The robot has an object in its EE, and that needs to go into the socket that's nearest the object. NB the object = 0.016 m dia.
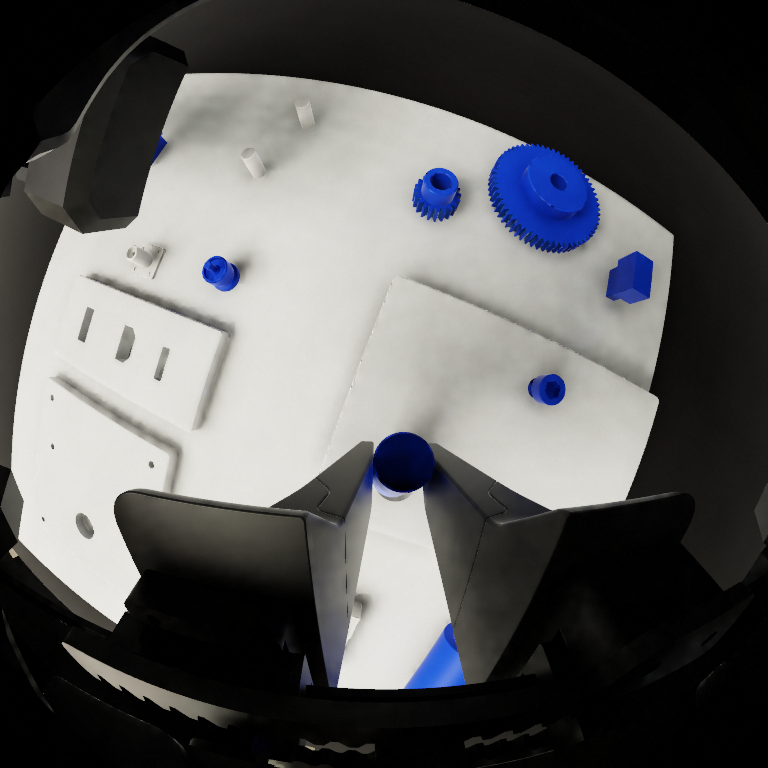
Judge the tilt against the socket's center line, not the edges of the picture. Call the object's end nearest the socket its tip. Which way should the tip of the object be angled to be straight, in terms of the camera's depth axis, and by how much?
Toward the camera, 20°

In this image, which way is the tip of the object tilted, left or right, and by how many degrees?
Left, 4 degrees

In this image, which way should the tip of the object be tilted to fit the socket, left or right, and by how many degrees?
Right, 4 degrees

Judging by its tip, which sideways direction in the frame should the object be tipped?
Right

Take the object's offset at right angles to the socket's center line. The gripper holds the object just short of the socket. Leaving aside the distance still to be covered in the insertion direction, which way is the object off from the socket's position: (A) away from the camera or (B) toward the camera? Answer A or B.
B

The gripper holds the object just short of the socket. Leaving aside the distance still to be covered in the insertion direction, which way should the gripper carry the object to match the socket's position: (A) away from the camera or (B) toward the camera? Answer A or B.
A

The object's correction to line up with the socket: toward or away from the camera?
Away

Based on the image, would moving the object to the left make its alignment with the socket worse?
Yes

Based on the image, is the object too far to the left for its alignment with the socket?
Yes
